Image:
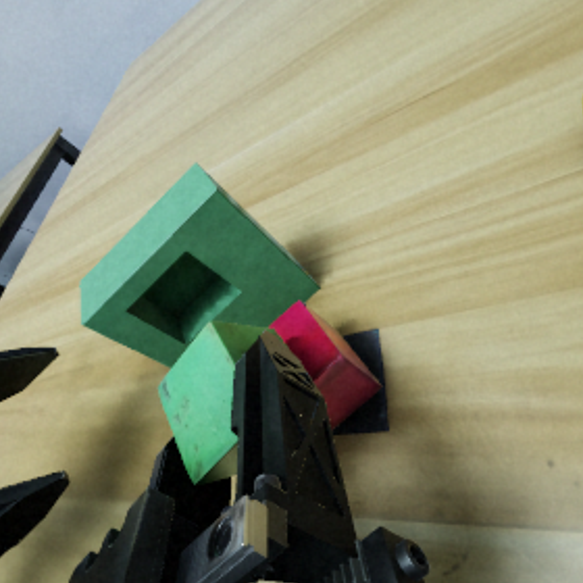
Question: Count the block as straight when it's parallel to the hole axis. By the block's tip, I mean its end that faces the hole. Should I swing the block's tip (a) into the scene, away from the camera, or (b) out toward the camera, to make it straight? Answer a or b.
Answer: a
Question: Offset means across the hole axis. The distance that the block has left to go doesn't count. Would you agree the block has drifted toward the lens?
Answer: Yes
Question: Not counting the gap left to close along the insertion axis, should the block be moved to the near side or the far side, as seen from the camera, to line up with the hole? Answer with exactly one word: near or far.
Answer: far
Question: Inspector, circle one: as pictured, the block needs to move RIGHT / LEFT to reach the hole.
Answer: Left
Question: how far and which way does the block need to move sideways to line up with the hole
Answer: 4.0 mm left
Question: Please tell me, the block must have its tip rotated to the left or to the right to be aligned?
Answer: To the right.
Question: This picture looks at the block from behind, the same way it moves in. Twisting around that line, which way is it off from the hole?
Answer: Counterclockwise.
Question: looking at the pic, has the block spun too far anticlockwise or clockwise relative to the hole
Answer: anticlockwise
